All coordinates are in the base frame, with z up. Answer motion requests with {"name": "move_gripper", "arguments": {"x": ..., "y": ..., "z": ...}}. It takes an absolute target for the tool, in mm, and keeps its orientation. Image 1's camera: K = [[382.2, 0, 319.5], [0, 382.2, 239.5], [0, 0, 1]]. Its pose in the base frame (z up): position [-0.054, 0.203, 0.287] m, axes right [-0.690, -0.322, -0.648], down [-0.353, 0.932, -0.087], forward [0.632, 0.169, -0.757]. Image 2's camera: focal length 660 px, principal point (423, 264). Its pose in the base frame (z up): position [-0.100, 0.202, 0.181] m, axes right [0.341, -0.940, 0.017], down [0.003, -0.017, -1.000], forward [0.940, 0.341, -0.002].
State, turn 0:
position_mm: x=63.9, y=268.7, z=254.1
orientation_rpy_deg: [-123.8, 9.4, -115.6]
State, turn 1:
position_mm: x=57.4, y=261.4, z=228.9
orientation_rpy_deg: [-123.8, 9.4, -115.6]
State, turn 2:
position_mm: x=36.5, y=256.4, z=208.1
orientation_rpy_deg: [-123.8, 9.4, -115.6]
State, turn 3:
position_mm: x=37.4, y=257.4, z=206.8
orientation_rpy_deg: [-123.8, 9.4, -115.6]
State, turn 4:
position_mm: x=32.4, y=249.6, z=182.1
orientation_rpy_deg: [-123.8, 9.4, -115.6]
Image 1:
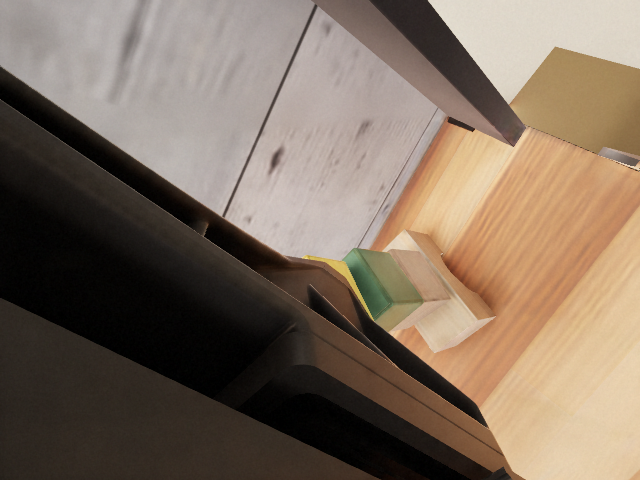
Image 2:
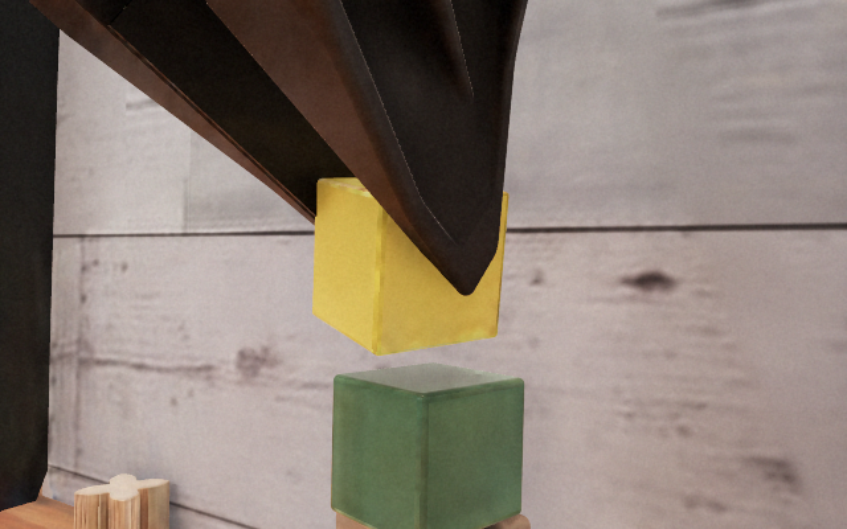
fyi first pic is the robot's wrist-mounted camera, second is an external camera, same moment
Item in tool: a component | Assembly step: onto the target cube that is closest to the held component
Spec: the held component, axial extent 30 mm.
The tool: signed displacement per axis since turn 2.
x=-4.1, y=-6.8, z=-26.0
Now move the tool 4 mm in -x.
{"name": "move_gripper", "arguments": {"x": 28.4, "y": 249.6, "z": 182.1}}
